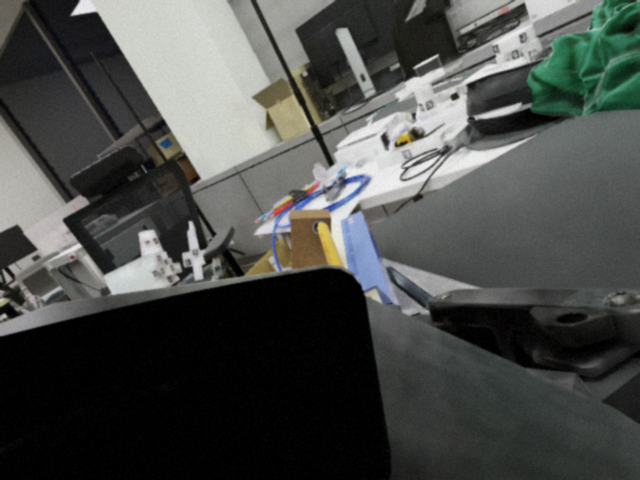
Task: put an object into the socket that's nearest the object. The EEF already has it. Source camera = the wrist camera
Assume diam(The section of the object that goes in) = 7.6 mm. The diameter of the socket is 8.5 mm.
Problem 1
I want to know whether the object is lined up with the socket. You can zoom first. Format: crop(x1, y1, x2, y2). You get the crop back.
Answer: crop(280, 170, 380, 270)
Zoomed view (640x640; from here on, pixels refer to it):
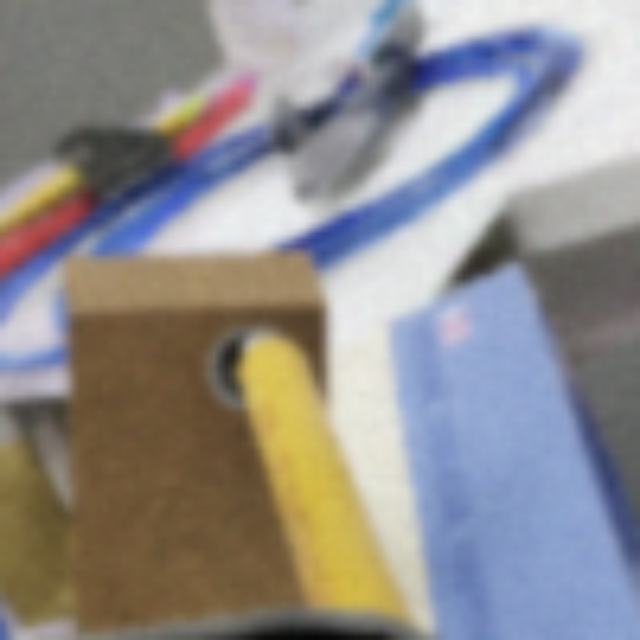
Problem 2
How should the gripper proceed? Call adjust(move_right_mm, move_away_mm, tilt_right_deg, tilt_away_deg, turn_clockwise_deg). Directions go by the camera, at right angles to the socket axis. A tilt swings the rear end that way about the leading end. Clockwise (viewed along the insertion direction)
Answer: adjust(-2.0, 3.1, -1, 1, 0)
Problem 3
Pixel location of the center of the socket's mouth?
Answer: (252, 368)
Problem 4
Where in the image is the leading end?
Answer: (264, 346)
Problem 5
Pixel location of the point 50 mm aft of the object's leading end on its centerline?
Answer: (306, 465)
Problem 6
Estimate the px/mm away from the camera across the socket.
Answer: 8.2
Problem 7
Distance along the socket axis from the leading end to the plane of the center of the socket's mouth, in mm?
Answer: Unclear from this far: about 0 to 28 mm. A closer look would settle it.
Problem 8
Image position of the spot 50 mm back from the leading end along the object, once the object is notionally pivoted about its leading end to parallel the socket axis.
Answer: (303, 479)
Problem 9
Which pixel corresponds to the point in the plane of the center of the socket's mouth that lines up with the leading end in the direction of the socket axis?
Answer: (262, 339)
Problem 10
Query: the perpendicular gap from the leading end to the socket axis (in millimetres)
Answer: 3.7 mm
